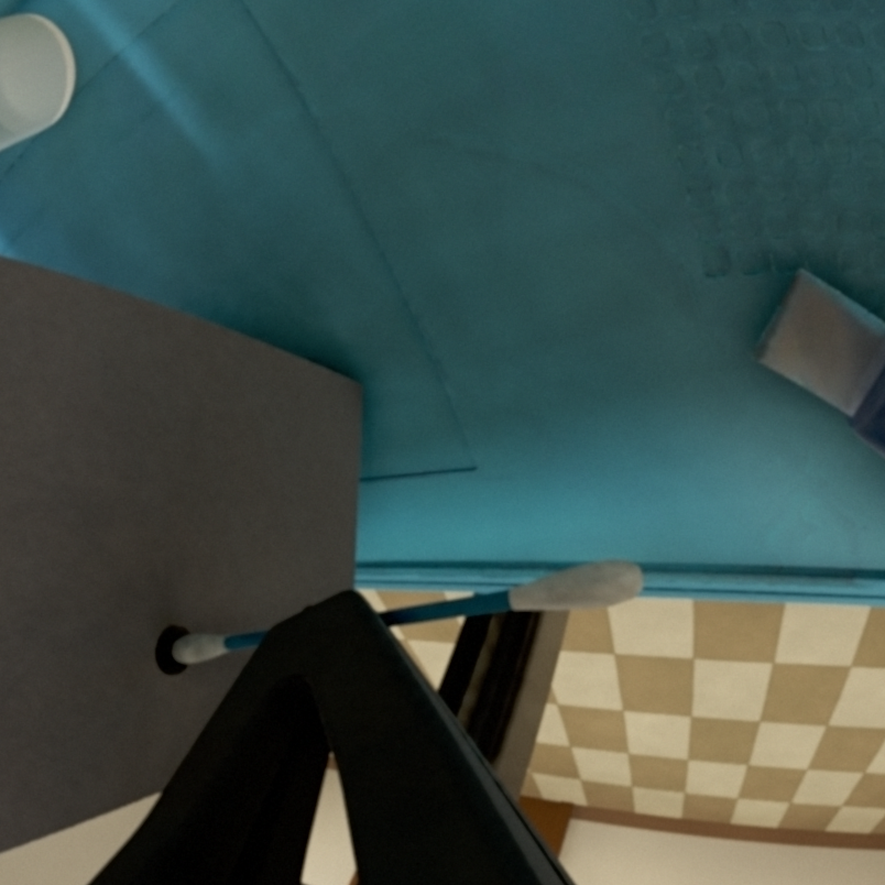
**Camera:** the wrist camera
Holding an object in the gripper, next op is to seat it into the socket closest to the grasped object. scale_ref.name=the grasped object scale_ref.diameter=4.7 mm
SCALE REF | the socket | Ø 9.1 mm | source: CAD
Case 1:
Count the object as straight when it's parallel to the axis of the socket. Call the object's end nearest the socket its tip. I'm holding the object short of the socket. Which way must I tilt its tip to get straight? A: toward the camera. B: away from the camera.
A
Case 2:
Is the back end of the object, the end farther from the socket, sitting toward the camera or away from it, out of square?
Toward the camera
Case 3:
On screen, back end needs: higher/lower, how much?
Lower, 12°
